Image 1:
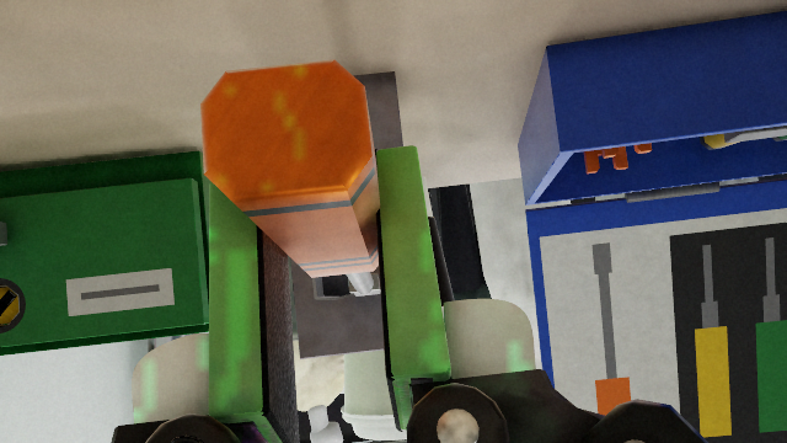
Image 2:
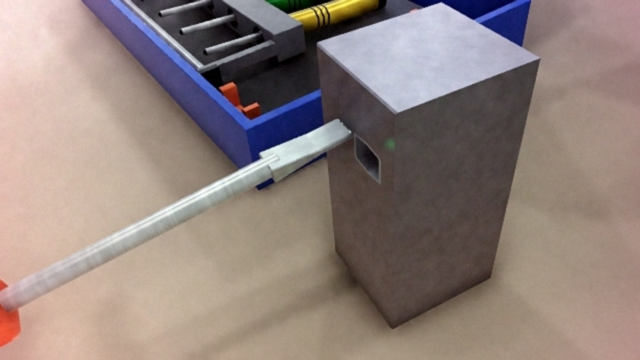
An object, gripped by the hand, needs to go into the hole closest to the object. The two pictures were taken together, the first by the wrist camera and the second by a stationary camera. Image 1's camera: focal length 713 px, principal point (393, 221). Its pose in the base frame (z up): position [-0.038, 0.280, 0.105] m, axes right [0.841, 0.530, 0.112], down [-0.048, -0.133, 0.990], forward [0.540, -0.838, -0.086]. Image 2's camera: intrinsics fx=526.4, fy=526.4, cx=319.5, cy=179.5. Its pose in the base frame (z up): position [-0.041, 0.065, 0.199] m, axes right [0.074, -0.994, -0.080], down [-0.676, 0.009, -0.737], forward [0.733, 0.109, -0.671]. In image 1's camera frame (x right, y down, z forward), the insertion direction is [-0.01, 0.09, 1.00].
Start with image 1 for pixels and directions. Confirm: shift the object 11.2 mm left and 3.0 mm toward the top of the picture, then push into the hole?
No. Swing the object's rear end 7 deg toward the bottom of the picture, pivoting on its leading end. Then make that move, and push it straight in.
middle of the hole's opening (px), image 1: (334, 283)
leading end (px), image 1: (368, 292)
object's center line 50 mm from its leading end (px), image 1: (357, 272)
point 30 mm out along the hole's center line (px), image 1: (327, 283)
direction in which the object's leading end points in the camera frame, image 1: [0.02, 0.20, 0.98]
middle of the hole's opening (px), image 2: (367, 158)
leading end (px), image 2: (345, 127)
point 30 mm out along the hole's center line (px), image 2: (270, 197)
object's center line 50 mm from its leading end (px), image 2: (188, 208)
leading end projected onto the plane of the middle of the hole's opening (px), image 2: (347, 126)
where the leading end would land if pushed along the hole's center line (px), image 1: (368, 292)
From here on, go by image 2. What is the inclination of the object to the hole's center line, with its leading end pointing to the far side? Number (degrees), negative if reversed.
-4
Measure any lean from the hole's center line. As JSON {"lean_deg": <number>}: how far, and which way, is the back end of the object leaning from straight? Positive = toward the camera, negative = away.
{"lean_deg": -4}
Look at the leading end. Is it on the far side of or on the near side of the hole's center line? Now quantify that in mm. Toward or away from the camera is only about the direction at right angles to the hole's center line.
far side, 5.2 mm
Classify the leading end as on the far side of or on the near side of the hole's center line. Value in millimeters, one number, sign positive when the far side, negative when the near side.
5.2
